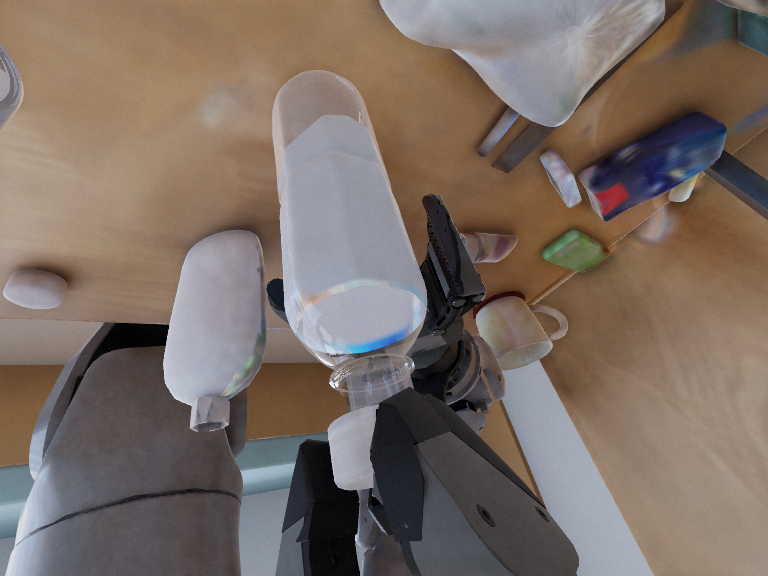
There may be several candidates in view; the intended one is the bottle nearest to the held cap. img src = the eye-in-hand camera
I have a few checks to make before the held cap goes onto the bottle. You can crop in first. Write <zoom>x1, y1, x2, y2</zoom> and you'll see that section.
<zoom>280, 330, 460, 510</zoom>
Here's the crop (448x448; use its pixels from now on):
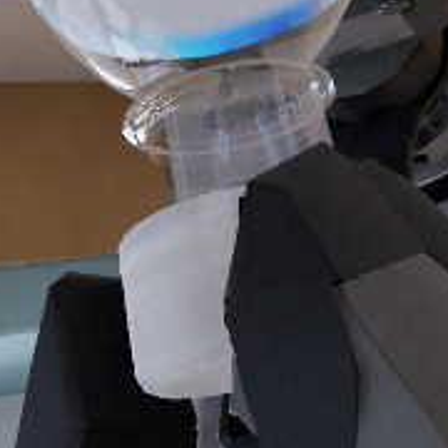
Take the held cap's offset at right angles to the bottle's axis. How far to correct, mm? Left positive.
-5 mm
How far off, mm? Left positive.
5 mm
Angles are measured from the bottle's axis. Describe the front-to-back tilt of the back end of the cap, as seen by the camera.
Leaning toward the camera
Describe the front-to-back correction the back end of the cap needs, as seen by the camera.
Leaning away from the camera
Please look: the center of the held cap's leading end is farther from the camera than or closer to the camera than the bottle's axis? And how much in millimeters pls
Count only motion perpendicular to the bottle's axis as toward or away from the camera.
Closer, 4 mm
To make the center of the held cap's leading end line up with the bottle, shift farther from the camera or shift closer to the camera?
Farther
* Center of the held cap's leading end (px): [228, 227]
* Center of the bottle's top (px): [259, 198]
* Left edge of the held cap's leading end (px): [119, 253]
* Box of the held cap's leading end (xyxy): [118, 181, 334, 266]
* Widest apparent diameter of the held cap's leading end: 222 px
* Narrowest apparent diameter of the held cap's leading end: 70 px
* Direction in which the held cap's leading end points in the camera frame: [-0.21, -0.76, 0.61]
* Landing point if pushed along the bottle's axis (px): [223, 199]
